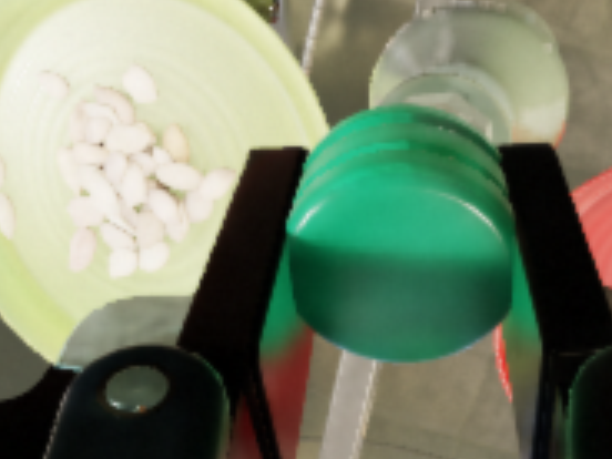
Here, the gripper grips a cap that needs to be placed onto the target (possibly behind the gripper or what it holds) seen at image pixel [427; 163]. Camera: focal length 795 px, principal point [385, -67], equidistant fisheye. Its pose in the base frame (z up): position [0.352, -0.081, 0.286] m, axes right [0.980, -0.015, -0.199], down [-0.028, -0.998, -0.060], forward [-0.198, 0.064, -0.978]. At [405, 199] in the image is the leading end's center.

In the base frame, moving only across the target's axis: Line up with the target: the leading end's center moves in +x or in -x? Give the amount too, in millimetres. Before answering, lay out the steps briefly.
Move right ≈ -2.2 mm, along [1.00, -0.02, 0.00]
Move down in the image ≈ 3.1 mm, along [-0.02, -1.00, 0.00]
x: -2.2 × 1.0 + 3.1 × -0.02 = -2.3 mm
Final answer: -x, 2.3 mm
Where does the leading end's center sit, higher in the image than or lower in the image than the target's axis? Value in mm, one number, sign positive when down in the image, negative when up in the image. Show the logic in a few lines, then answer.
Leading end at [405, 199], target at [427, 163]
Gap along the axis ≈ 32.7 mm
Pushed straight on, it lands at [441, 145]
Its miss has a component of 18.6 px up in the image
Scale that way ≈ 6.07 px/mm
Offset = 18.6 / 6.07 = 3.1 mm
Final answer: -3.1
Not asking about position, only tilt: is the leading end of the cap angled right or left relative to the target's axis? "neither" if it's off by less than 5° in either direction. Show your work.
Leading end at [405, 199]
10 mm back along its center line: [403, 244]
If it were straight, that would be at [388, 224]
The difference has a component of 13.7 px right
At about 9.2 px/mm, that's 13.7 / 9.2 = 1.5 mm
Its back end leans asin(1.5 / 10) = 9° that way, so its leading end points left
Final answer: Left
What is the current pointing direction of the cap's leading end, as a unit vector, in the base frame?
[-0.15, 0.24, -0.96]
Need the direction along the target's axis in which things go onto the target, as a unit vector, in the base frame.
[0.00, 0.00, -1.00]
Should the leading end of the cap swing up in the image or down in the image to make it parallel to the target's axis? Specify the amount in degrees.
Down, 14°
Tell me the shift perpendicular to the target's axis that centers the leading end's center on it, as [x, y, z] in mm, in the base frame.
[-2.3, -3.0, 0.0]
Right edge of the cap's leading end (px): [512, 195]
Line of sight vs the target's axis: 16°
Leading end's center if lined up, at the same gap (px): [386, 222]
